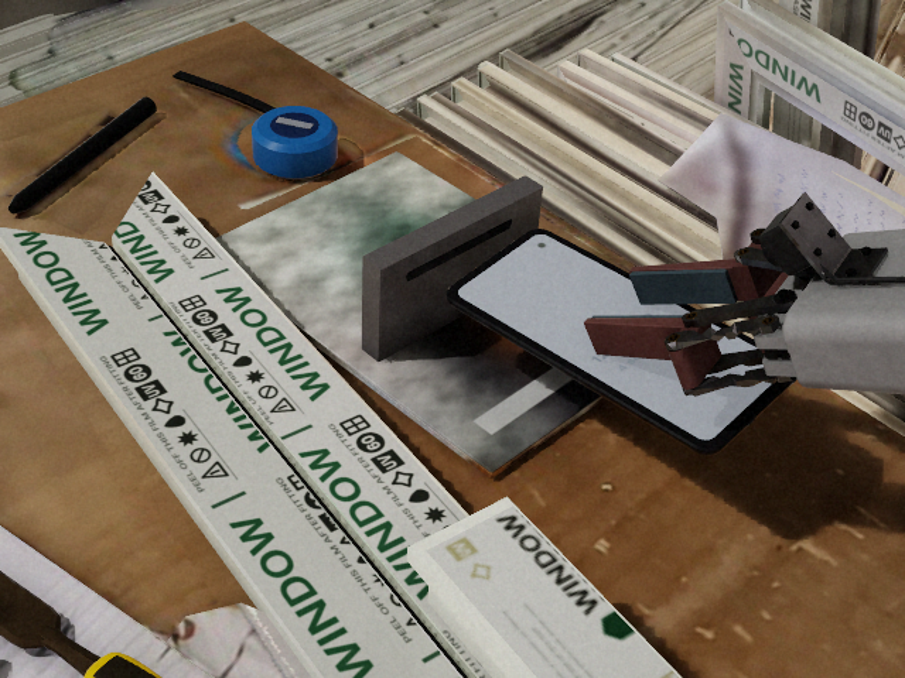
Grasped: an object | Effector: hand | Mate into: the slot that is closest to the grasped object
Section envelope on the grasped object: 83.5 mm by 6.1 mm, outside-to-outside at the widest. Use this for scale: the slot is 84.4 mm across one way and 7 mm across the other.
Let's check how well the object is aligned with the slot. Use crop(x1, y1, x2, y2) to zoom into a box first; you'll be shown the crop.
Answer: crop(290, 10, 800, 520)
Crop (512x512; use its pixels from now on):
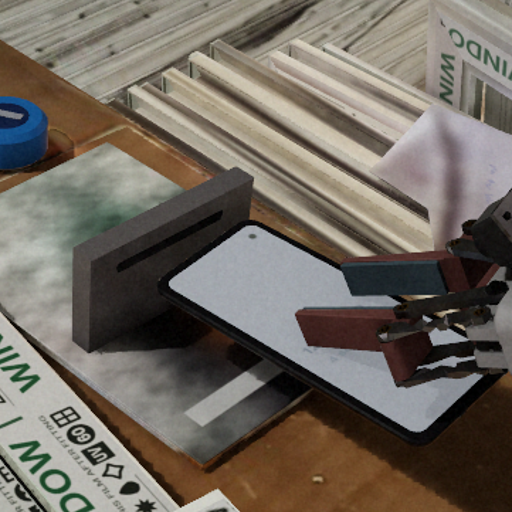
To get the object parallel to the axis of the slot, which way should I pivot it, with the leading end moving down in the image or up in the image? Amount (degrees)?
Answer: up, 4 deg
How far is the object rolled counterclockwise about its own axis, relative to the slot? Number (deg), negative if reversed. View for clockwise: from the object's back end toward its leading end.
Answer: 5
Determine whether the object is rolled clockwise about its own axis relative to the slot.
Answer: no
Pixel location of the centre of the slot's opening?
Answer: (171,240)
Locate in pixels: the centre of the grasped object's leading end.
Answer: (200,252)
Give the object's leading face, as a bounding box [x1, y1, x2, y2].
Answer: [157, 220, 240, 284]
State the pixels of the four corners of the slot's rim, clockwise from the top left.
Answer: (116,264), (223,209), (222,218), (116,274)
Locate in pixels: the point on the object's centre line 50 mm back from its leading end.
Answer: (267,290)
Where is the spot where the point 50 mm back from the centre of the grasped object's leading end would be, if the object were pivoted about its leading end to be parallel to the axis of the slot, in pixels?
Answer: (263,295)
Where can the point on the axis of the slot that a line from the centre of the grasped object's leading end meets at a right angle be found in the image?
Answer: (196,257)
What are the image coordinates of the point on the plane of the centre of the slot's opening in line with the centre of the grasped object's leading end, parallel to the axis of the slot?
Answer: (175,235)
